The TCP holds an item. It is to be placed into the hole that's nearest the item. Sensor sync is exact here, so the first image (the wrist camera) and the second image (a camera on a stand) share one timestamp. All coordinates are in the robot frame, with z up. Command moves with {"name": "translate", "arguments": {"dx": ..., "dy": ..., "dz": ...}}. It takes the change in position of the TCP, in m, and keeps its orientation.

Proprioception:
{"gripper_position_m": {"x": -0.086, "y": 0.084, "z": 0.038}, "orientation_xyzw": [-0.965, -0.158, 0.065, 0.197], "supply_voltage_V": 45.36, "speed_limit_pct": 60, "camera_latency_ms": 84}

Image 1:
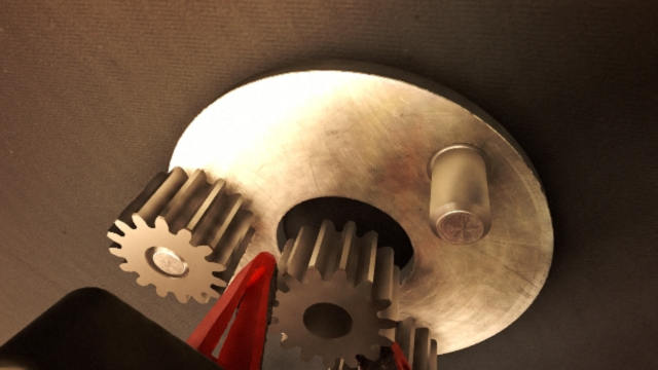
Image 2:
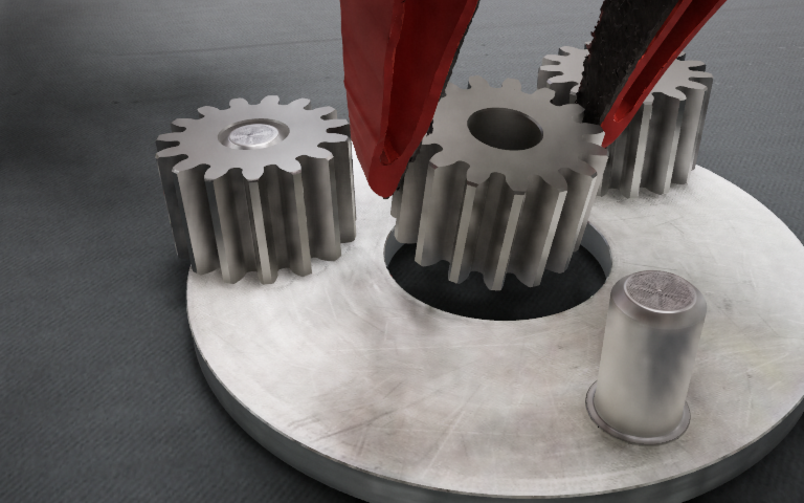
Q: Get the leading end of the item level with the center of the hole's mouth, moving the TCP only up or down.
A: {"name": "translate", "arguments": {"dx": 0.000, "dy": 0.000, "dz": -0.005}}
